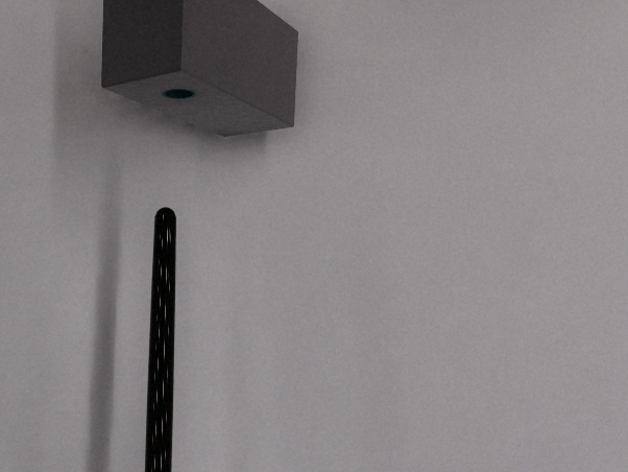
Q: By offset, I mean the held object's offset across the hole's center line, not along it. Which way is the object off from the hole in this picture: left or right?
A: left
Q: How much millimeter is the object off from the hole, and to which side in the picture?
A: 2.4 mm to the left
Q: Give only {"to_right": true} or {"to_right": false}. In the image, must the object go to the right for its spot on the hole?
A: {"to_right": true}
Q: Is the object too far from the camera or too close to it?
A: Too far from the camera, by 2.4 mm.
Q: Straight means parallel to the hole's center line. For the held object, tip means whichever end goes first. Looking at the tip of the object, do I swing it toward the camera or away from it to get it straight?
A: Toward
